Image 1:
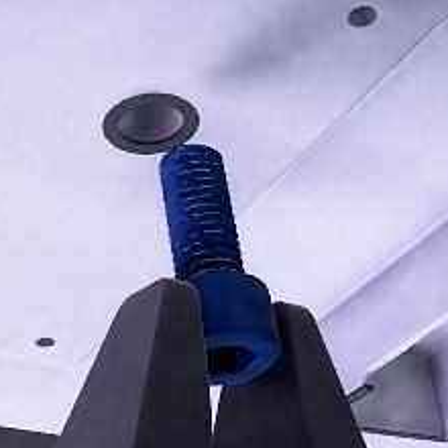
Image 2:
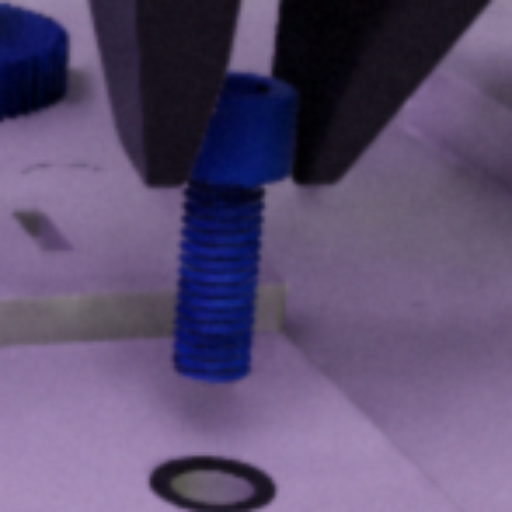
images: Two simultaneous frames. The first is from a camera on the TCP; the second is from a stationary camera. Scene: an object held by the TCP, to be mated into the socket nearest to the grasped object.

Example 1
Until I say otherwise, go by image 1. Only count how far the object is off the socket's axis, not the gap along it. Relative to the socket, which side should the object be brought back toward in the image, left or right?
Left

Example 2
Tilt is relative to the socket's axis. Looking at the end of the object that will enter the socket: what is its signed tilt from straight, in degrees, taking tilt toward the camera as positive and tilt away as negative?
-2°

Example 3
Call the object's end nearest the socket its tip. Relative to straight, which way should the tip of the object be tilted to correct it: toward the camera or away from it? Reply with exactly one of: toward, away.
toward

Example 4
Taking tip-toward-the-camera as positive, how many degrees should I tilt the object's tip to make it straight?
2 degrees

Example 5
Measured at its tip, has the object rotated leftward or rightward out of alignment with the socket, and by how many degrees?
Leftward, 2°

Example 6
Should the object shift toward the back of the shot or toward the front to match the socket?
Toward the back
